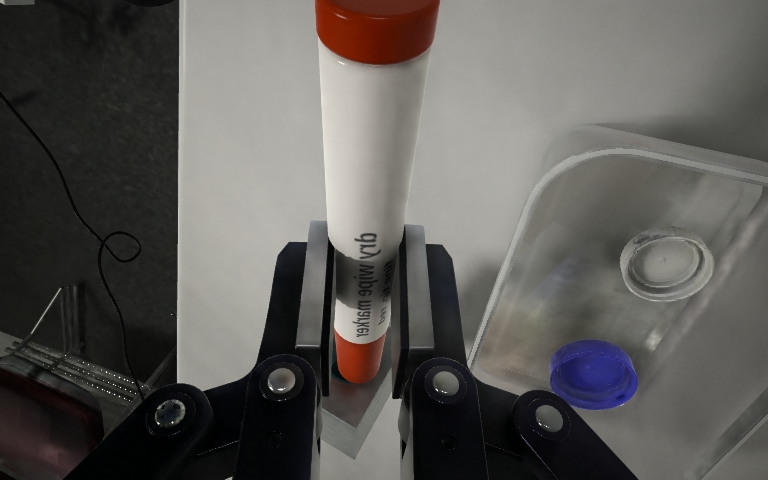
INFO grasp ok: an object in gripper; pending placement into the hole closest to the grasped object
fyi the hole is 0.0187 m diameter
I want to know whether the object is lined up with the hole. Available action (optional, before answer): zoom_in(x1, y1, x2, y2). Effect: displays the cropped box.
zoom_in(260, 260, 420, 420)
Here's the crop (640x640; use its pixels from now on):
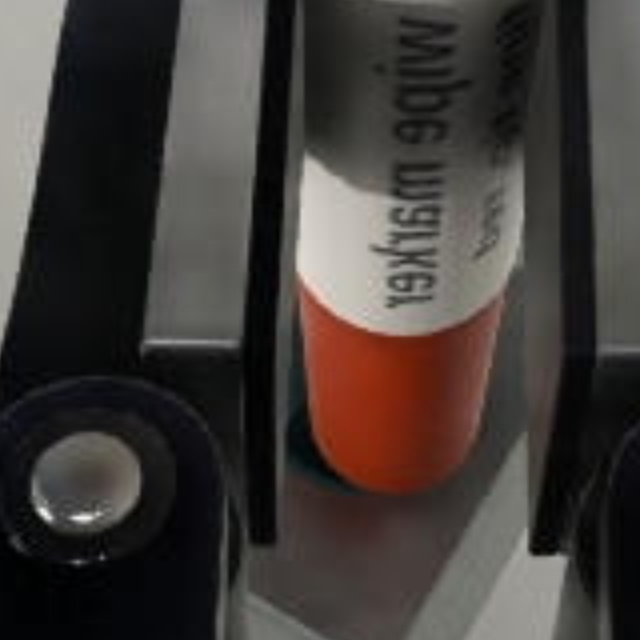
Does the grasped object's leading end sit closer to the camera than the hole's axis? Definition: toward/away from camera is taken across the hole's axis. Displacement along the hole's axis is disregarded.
Yes
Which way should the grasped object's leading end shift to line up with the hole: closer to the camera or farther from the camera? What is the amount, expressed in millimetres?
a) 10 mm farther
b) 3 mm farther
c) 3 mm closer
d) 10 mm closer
b
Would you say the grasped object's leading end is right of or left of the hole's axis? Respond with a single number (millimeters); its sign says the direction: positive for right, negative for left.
3
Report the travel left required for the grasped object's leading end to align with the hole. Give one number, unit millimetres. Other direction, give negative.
3
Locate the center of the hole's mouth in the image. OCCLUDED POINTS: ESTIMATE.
(365, 386)
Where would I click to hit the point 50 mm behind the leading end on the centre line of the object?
(409, 133)
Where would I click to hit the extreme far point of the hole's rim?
(369, 294)
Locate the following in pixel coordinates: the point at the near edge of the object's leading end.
(392, 497)
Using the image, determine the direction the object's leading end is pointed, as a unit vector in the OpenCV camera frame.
[-0.06, 0.61, 0.79]
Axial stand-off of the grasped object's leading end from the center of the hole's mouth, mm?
2 mm
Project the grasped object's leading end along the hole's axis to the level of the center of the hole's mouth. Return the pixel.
(394, 421)
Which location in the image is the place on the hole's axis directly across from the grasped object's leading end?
(366, 379)
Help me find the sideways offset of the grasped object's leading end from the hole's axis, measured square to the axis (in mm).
4 mm
